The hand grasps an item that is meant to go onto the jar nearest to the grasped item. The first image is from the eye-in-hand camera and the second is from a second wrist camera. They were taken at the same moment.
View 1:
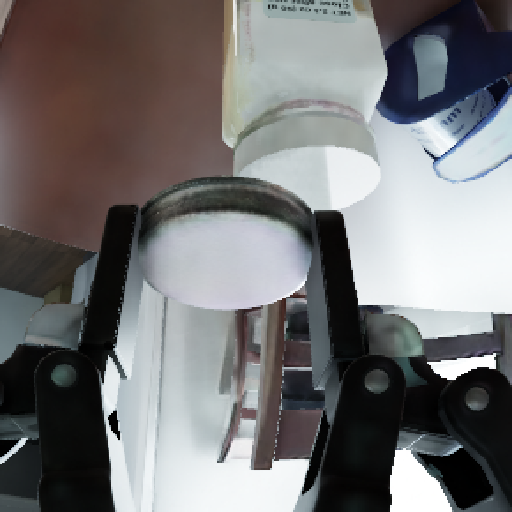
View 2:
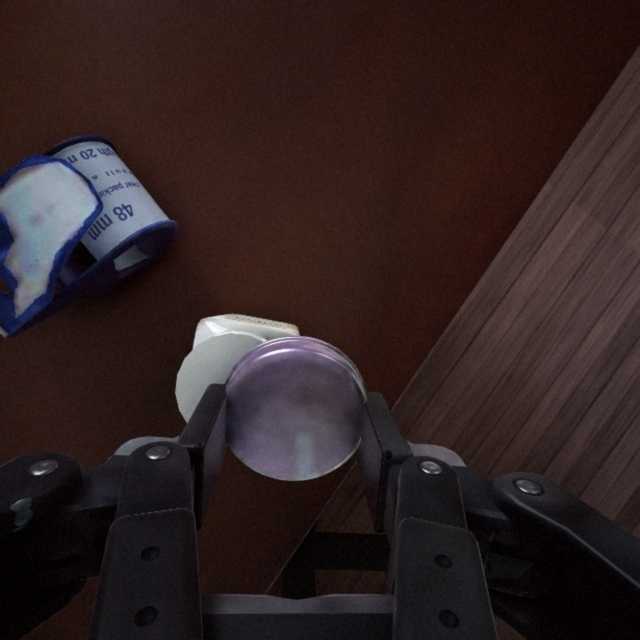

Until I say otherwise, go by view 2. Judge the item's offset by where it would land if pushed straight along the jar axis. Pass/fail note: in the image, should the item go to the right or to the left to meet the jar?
To the left
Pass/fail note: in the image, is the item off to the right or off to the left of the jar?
Off to the right
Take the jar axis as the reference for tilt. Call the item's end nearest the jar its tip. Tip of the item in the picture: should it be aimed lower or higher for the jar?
lower
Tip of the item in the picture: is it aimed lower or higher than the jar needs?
higher
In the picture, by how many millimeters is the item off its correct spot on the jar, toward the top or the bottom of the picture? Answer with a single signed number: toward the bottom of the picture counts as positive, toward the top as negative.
+1.5 mm
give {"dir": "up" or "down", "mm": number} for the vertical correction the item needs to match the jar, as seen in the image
{"dir": "up", "mm": 1.5}
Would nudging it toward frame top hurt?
No
